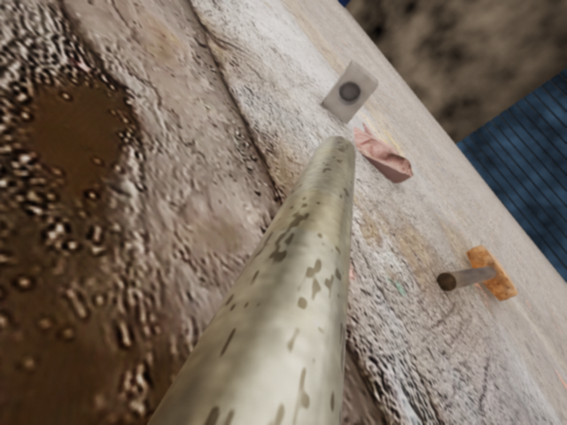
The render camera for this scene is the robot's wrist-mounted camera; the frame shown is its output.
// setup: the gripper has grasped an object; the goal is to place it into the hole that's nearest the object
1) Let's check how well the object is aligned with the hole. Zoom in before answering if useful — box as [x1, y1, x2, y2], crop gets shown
[230, 70, 450, 290]
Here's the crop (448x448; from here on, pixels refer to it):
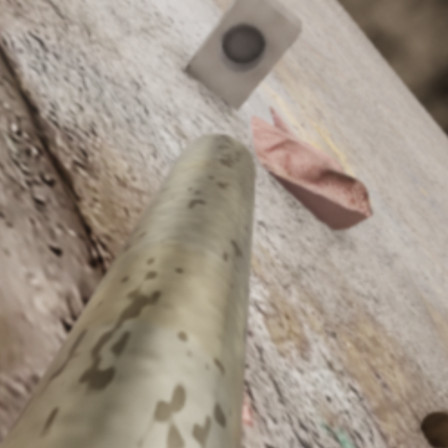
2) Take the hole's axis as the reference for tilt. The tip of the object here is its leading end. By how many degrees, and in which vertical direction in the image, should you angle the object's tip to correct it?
8.6° up
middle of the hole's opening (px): [242, 48]
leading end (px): [214, 174]
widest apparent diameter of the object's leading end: 82 px
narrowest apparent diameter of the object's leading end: 79 px
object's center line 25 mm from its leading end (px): [209, 189]
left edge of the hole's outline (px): [218, 47]
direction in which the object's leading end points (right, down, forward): [0.23, -0.40, 0.89]
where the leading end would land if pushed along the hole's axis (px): [242, 47]
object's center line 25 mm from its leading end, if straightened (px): [209, 198]
